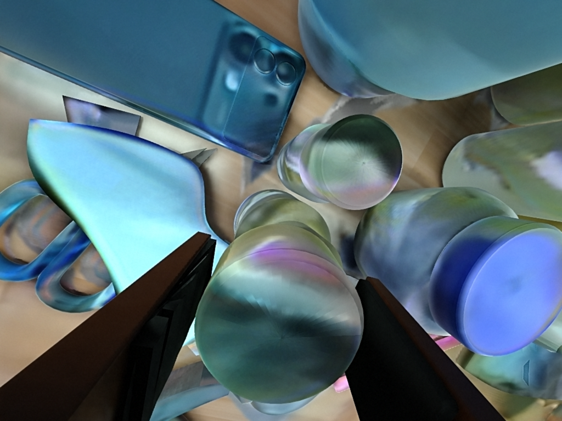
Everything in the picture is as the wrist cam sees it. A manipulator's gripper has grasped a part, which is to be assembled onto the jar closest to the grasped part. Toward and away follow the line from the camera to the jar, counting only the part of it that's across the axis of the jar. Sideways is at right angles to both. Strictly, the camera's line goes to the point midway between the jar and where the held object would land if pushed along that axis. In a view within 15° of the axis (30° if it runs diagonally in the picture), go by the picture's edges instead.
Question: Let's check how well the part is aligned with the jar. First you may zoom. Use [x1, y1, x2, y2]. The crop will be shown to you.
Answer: [160, 120, 410, 370]
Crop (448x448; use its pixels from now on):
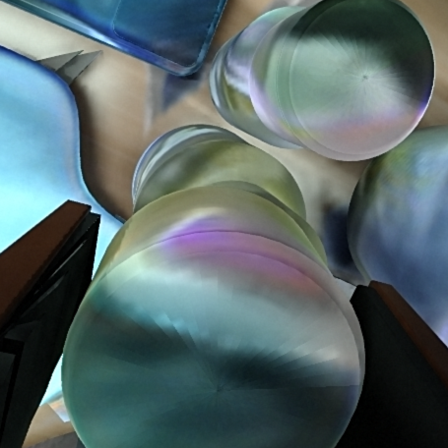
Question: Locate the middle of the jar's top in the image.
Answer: [252, 280]
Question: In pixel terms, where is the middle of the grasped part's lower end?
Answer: [210, 299]
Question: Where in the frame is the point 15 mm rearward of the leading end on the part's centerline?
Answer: [213, 352]
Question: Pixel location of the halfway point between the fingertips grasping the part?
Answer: [216, 307]
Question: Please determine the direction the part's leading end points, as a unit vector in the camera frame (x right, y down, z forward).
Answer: [-0.05, -0.21, 0.98]
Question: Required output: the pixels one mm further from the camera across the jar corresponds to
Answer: 3.8
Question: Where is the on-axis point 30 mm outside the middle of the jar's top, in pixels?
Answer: [309, 381]
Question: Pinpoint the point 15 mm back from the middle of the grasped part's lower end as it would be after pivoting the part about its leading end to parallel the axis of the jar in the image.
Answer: [226, 350]
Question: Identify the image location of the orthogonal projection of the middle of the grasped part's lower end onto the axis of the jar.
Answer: [262, 298]
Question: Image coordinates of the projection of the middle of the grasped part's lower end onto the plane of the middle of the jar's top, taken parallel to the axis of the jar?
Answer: [204, 281]
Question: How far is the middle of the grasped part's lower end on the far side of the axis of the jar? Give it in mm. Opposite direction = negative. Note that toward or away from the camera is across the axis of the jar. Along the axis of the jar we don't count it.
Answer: -5.2
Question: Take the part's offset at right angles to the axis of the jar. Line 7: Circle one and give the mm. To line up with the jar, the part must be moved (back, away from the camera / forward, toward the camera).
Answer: Back, away from the camera, 5.2 mm
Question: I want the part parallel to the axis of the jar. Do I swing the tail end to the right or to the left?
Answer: right
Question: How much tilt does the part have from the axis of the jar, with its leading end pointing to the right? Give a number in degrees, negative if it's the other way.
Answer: 8
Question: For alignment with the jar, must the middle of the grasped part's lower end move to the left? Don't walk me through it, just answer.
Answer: no
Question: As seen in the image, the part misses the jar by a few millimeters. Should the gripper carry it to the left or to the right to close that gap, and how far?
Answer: To the right, 10.1 mm
